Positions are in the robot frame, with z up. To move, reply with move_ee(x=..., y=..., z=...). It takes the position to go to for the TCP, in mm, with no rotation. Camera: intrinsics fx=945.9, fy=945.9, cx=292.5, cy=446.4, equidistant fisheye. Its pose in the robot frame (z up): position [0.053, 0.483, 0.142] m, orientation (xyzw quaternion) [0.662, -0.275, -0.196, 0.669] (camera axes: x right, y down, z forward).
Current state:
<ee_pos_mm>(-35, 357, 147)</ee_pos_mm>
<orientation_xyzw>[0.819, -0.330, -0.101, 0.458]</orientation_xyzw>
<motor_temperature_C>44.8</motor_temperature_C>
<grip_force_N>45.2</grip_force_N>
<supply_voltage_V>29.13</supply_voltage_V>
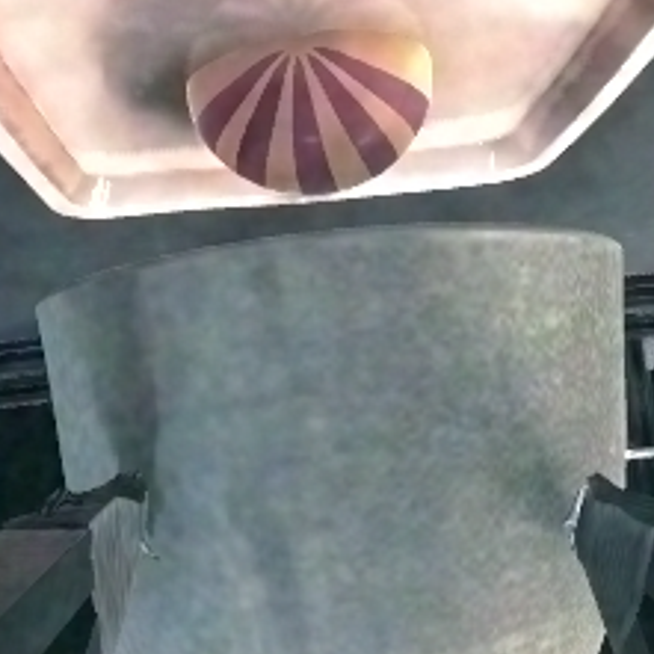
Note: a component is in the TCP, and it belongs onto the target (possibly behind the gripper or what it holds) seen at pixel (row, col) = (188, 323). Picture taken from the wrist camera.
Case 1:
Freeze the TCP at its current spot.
move_ee(x=-35, y=357, z=147)
